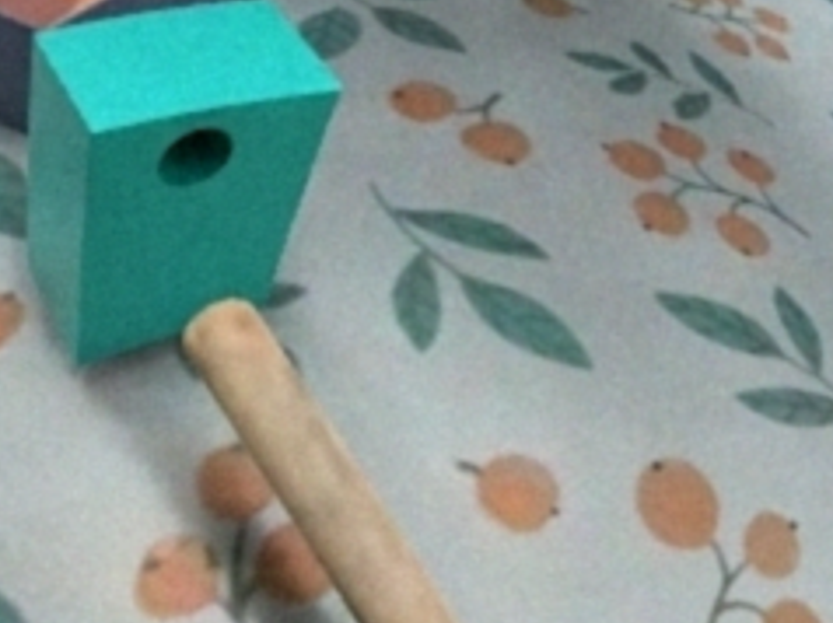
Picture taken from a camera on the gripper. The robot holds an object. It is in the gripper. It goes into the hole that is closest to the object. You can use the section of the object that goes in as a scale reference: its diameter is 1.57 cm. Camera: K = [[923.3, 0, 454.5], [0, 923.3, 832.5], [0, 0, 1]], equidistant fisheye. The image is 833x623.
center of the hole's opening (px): (195, 158)
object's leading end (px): (209, 314)
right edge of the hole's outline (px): (231, 138)
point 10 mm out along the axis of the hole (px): (214, 187)
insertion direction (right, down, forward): [-0.49, -0.87, -0.05]
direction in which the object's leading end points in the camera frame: [-0.53, -0.83, -0.17]
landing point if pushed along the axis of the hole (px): (143, 202)

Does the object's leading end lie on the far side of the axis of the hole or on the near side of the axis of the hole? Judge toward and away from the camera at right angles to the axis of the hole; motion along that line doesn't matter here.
far side

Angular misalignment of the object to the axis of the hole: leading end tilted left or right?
left

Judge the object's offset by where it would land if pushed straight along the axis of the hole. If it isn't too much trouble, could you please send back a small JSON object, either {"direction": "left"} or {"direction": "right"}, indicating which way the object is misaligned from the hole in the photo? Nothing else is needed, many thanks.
{"direction": "left"}

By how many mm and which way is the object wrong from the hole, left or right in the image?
14.0 mm left

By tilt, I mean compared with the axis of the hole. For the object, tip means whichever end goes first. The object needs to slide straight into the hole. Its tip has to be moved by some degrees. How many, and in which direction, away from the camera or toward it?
7.1 degrees, away from the camera.

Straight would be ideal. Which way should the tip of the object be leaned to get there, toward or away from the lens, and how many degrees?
Away from the lens, 7.1°
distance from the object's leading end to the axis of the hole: 14.6 mm
